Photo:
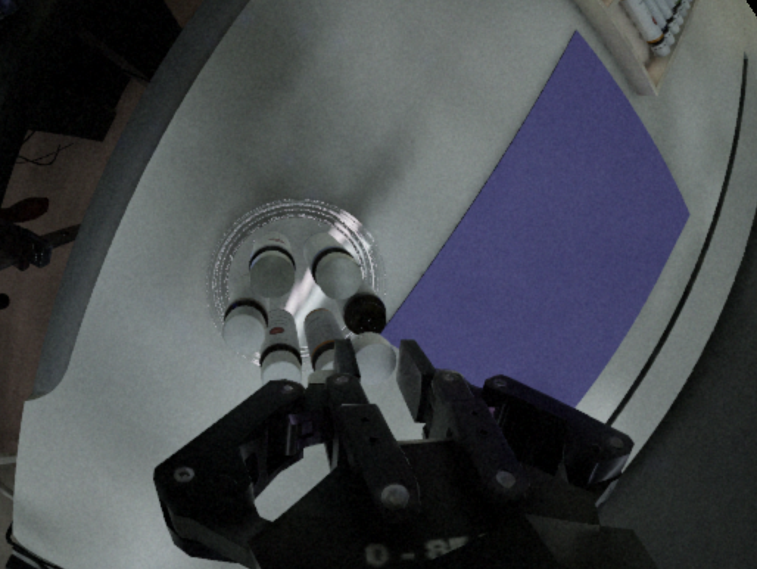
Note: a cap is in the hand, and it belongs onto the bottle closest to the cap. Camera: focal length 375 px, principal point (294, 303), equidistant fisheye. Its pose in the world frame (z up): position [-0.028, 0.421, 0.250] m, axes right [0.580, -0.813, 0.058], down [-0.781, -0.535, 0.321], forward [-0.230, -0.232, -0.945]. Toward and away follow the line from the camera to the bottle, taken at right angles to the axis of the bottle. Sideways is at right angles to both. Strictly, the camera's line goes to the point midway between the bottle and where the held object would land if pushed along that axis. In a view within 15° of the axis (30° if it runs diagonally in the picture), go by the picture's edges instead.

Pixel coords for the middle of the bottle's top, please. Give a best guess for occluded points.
(369, 321)
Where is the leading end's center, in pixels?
(367, 352)
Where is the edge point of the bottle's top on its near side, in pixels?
(361, 307)
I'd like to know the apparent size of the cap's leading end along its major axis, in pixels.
43
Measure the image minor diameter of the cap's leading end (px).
37
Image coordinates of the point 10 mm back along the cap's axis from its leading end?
(372, 361)
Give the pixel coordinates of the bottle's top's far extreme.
(377, 335)
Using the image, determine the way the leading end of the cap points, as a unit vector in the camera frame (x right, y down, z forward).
[-0.06, -0.30, 0.95]
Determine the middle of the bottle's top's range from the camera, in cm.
19.7 cm
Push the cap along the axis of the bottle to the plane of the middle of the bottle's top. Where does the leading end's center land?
(358, 334)
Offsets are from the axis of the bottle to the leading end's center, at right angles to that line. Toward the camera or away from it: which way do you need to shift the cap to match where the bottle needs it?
Toward
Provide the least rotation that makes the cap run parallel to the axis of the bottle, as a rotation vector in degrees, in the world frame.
[0, -1, 0]
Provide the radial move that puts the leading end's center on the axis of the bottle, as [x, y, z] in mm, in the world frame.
[9.2, -0.6, 0.0]
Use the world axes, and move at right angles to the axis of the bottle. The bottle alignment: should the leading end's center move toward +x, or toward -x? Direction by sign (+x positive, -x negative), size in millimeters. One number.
9
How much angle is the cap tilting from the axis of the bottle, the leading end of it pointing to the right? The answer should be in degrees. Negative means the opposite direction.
-1
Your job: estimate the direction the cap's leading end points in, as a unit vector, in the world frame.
[-0.02, -0.01, -1.00]
